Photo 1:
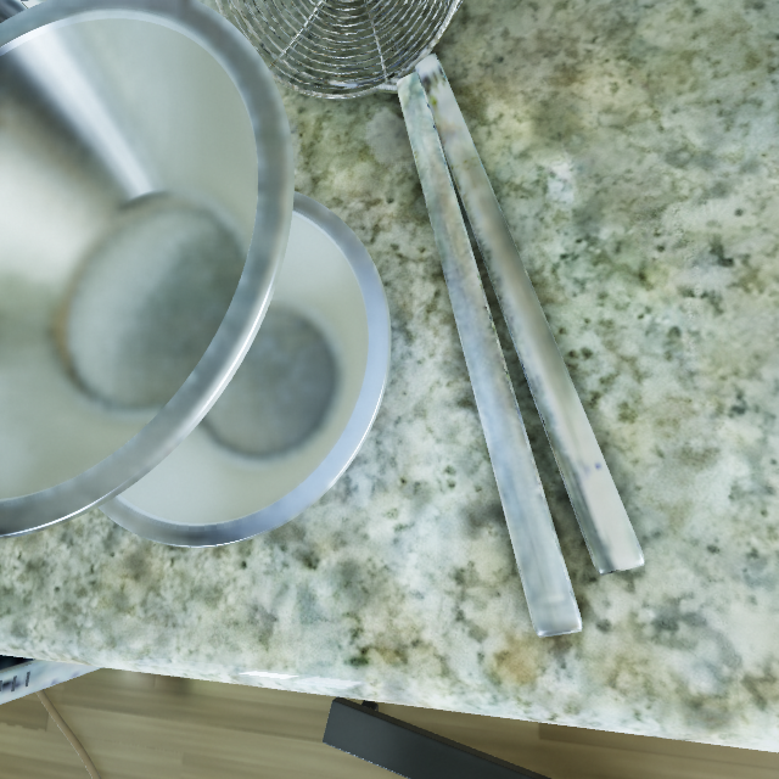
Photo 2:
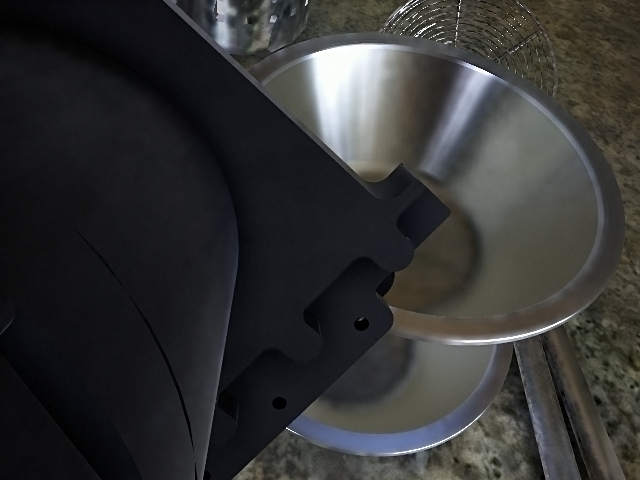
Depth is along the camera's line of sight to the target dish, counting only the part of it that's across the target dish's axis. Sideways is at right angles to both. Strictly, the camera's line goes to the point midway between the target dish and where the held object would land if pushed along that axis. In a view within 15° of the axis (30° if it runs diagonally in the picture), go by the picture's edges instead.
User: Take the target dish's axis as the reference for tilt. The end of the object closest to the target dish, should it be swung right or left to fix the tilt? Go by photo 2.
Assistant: It should be swung left.
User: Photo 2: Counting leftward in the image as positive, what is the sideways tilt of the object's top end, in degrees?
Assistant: 1.6°
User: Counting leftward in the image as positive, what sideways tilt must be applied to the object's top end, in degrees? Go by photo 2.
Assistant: -1.6°
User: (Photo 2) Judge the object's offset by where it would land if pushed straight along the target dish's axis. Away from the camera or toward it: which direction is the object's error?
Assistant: Away from the camera.
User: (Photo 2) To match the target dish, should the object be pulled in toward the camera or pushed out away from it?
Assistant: Pulled in
